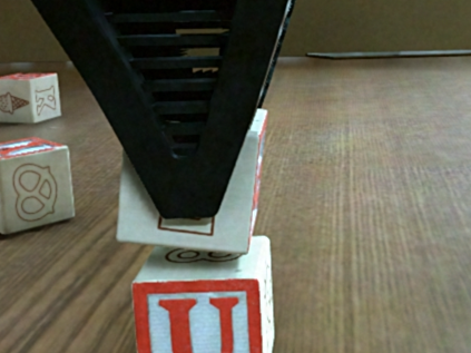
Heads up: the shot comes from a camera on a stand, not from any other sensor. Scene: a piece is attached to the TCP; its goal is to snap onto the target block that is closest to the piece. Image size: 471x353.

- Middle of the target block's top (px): (204, 256)
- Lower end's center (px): (191, 229)
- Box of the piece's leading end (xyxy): [115, 205, 256, 257]
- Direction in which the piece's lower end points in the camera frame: [-0.13, 0.97, 0.21]
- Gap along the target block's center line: 7.2 mm
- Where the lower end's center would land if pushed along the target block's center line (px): (192, 257)
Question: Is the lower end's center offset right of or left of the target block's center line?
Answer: Left
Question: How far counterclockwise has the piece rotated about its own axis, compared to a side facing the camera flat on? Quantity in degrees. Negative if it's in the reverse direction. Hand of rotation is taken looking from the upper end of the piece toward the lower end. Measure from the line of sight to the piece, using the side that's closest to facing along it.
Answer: -6.5
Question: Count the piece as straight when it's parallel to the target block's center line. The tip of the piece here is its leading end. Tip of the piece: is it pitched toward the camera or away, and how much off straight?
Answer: Away, 1.8°
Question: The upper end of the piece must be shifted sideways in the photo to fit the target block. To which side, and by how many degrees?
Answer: Left, 8.5°
